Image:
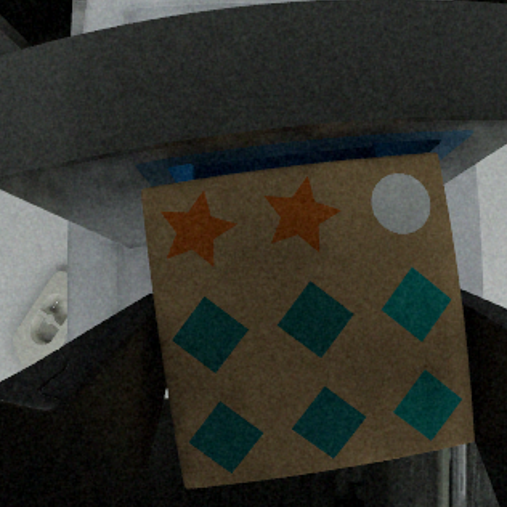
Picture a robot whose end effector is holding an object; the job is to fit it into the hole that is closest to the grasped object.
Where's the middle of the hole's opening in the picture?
(298, 183)
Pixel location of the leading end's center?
(285, 195)
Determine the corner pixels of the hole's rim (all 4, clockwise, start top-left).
(165, 167), (445, 139), (380, 196), (198, 217)
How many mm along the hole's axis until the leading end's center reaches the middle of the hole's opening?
5.2 mm
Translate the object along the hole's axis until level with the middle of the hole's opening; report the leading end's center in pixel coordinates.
(282, 174)
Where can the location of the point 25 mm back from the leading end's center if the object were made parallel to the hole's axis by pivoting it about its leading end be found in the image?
(299, 298)
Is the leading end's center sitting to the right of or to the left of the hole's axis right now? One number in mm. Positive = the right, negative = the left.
-3.7
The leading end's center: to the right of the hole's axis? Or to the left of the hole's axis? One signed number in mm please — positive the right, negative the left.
-3.7
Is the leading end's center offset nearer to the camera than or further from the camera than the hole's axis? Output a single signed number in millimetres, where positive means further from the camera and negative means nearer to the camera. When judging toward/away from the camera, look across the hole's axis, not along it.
-11.6
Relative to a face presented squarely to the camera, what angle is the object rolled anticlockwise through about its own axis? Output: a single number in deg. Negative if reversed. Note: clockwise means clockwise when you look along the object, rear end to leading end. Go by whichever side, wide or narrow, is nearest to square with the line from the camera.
-5
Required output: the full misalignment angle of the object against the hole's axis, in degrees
0
